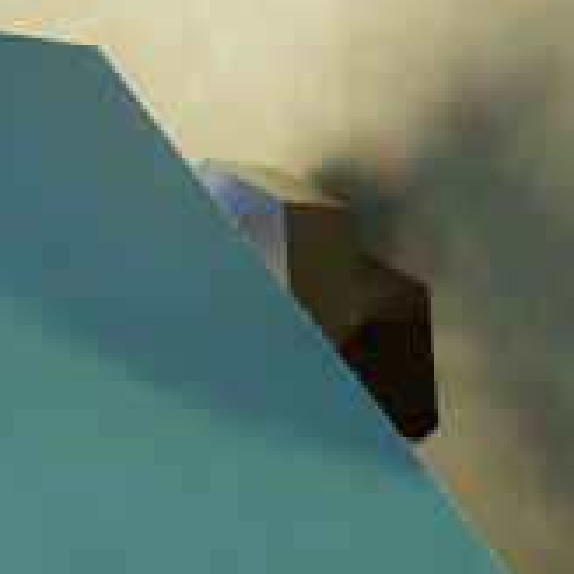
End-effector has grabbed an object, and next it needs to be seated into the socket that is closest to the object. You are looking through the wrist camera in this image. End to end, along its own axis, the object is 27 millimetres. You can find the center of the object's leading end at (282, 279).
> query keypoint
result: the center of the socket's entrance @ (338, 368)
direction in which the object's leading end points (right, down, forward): [0.66, 0.07, 0.75]
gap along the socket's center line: 2.5 mm
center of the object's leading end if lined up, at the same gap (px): (305, 367)
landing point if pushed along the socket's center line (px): (315, 282)

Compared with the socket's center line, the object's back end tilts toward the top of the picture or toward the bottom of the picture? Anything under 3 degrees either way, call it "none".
none

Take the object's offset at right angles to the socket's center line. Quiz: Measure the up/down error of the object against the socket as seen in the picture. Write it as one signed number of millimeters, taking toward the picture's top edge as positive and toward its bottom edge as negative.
+4.2 mm

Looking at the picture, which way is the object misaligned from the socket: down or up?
Up

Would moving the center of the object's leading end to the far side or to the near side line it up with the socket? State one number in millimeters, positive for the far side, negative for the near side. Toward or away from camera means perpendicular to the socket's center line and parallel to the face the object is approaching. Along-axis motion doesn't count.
-1.8

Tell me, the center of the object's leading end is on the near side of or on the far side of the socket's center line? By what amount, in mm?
far side, 1.8 mm
